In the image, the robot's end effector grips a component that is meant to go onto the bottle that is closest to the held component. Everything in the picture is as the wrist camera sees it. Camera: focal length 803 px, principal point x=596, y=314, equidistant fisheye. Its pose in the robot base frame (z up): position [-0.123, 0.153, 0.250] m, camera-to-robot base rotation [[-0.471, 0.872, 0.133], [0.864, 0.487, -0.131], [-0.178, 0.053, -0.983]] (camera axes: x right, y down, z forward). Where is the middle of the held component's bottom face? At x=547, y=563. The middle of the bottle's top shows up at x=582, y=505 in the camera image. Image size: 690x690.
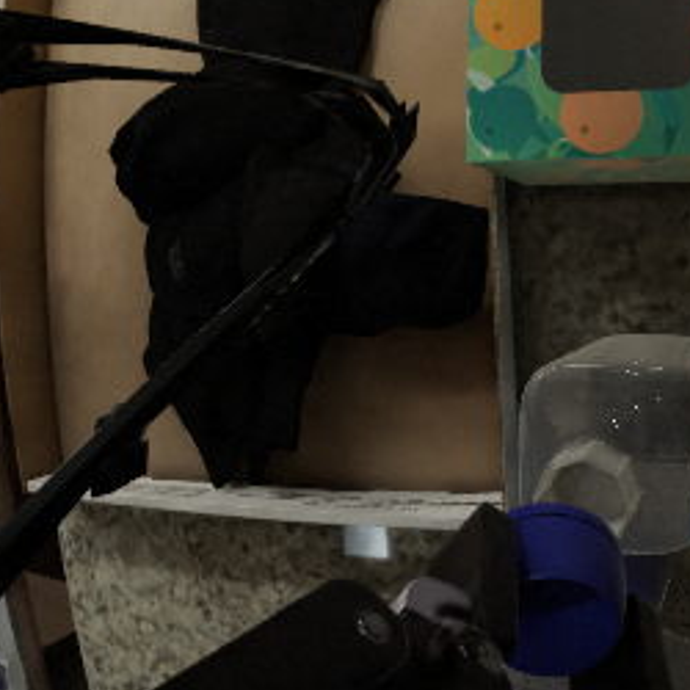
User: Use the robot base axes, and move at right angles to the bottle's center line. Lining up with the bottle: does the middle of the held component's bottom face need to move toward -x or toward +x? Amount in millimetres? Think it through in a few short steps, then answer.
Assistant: Move to the right ≈ 0.2 mm, along [-0.48, 0.88, 0.00]
Move toward the bottom of the picture ≈ -2.1 mm, along [0.88, 0.48, 0.00]
x: 0.2 × -0.48 + -2.1 × 0.88 = -1.9 mm
Answer: 1.9 mm -x
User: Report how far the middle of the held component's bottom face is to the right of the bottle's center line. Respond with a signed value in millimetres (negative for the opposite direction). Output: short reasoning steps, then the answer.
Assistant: Leading end at x=547, y=563, bottle at x=582, y=505
Gap along the axis ≈ 36.5 mm
Pushed straight on, it lands at x=581, y=513
Its miss has a component of 0.8 px to the left
Scale that way ≈ 3.92 px/mm
Offset = 0.8 / 3.92 = 0.2 mm
Answer: -0.2
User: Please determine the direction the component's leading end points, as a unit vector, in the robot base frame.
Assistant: [-0.11, -0.36, -0.93]
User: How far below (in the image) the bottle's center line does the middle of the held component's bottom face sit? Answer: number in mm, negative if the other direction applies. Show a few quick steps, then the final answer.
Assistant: Leading end at x=547, y=563, bottle at x=582, y=505
Gap along the axis ≈ 36.5 mm
Pushed straight on, it lands at x=581, y=513
Its miss has a component of 8.1 px toward the bottom of the picture
Scale that way ≈ 3.78 px/mm
Offset = 8.1 / 3.78 = 2.1 mm
Answer: 2.1
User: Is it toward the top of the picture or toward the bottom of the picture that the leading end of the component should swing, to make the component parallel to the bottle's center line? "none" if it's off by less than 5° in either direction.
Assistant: down
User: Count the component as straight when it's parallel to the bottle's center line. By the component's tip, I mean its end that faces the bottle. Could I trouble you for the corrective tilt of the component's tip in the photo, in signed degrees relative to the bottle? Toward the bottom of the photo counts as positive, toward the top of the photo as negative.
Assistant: +16°
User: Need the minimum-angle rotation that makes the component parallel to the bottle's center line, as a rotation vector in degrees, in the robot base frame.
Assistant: [21, -7, 0]
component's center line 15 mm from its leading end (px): x=550, y=608
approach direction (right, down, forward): [0.18, -0.05, 0.98]
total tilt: 22°
